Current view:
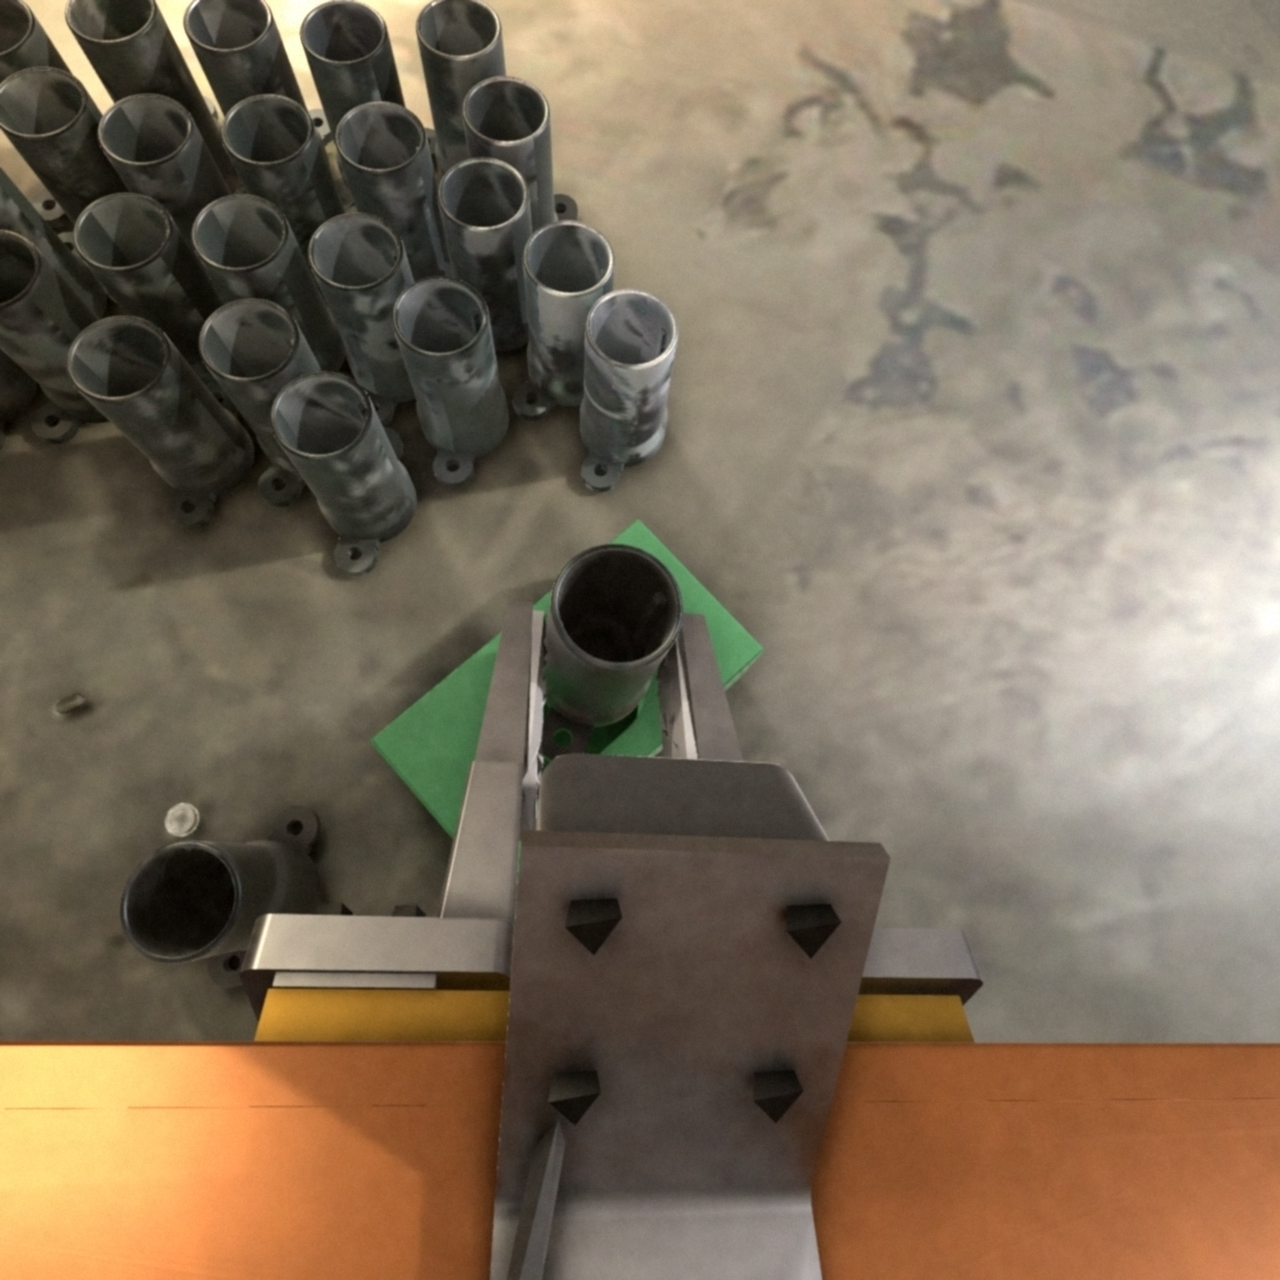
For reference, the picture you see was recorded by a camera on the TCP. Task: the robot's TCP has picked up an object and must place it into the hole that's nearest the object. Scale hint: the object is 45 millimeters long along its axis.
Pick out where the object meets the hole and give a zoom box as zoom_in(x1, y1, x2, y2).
zoom_in(410, 490, 730, 810)
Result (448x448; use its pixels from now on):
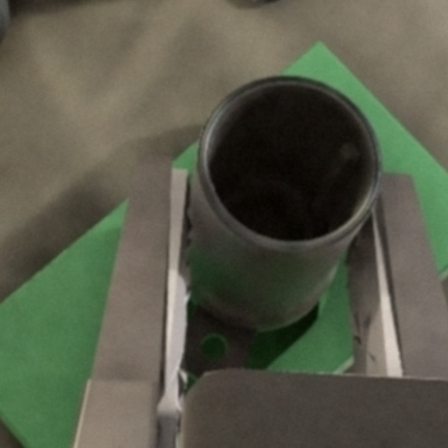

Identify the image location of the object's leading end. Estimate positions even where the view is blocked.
(254, 253)

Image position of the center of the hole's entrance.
(243, 268)

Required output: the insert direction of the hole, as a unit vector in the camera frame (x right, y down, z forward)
[-0.07, 0.26, 0.96]

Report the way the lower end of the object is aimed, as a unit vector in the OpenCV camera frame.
[-0.15, 0.27, 0.95]

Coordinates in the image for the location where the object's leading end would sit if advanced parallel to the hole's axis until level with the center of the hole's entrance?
(253, 267)

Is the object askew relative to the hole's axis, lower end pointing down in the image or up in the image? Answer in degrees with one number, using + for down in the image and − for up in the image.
+1

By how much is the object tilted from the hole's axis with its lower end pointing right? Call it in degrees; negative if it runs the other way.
-4

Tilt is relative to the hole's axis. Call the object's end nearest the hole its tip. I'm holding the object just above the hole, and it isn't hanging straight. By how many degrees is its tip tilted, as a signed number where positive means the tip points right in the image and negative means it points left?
-4°

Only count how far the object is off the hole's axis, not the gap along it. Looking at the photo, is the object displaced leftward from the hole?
No

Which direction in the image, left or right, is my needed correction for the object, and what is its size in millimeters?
Left, 1.6 mm
